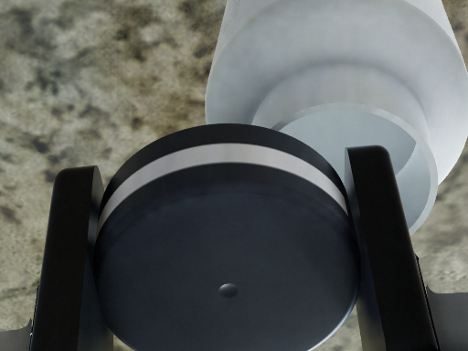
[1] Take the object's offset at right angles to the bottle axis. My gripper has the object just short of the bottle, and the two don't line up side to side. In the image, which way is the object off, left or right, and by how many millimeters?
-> Left, 18.3 mm

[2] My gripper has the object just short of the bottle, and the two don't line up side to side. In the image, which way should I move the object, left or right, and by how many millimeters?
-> Right, 18.3 mm

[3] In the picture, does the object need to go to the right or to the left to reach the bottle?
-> It needs to go to the right.

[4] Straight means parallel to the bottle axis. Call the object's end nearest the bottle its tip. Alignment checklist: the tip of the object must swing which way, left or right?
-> right

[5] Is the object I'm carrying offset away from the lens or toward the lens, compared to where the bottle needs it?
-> It's offset away from the lens.

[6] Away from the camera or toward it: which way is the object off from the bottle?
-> away

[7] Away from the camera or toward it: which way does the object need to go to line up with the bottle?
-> toward

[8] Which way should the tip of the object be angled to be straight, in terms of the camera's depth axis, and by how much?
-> Away from the camera, 4°

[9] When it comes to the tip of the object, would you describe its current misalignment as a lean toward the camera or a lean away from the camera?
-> Toward
